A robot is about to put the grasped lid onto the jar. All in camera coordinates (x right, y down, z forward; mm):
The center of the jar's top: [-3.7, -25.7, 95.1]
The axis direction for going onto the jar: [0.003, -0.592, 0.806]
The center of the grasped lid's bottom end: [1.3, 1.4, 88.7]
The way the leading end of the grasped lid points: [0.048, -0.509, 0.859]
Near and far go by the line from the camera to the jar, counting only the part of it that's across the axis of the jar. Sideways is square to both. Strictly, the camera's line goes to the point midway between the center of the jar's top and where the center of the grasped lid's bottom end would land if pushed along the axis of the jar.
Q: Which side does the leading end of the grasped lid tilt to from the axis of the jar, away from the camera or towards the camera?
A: away
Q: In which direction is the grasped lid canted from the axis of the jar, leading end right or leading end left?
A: right
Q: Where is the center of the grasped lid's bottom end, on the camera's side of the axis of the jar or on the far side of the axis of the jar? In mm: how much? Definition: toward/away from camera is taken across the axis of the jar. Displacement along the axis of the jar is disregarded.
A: far side, 17.9 mm
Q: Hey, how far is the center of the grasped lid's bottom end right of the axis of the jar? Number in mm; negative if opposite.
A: 5.6
